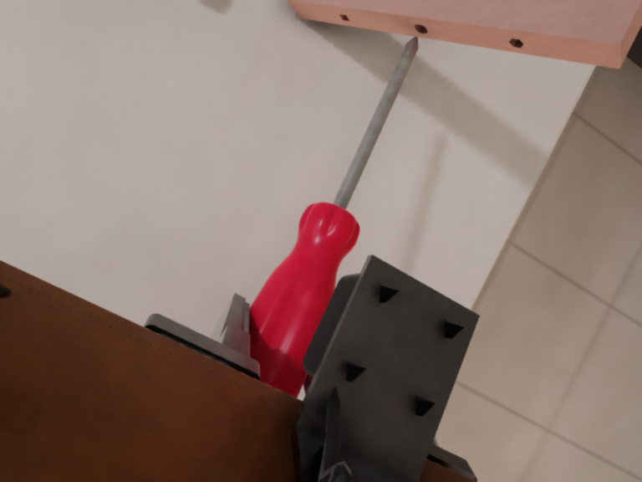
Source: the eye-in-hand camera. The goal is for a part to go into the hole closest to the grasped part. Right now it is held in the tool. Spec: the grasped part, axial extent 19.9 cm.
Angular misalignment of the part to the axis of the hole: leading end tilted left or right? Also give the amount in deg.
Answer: 3° left

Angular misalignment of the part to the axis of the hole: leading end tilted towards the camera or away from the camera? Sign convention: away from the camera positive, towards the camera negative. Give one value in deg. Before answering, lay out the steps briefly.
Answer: If it were straight, the part would be seen about 63° from end-on
It's seen about 48° from end-on
Its rear end leans 63 - 48 = 15° towards the camera, so its leading end points away from the camera
Final answer: 15

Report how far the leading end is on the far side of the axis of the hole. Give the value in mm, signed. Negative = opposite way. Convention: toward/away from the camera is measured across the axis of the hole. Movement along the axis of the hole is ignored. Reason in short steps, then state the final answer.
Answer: Leading end at (416, 37), hole at (420, 29)
Gap along the axis ≈ 3.3 mm
Pushed straight in, it lands at (419, 30)
Its miss has a component of 2.3 px away from the camera
Scale that way ≈ 1.15 px/mm
Offset = 2.3 / 1.15 = 2.0 mm
Final answer: 2.0

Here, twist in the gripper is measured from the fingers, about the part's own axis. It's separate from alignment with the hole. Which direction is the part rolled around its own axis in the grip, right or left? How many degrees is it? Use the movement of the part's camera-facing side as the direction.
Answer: Hard to tell from this view: somewhere between 22° right and 60° right. I'd look again from closer, or from another side.

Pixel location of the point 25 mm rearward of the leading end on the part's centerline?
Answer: (396, 80)

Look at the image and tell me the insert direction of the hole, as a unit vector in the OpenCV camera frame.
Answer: [0.47, -0.88, 0.05]

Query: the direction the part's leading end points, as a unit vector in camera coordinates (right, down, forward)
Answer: [0.40, -0.87, 0.30]

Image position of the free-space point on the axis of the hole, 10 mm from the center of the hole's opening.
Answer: (410, 48)

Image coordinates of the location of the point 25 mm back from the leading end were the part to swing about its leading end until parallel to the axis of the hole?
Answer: (390, 85)

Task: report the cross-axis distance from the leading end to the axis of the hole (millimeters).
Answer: 2.0
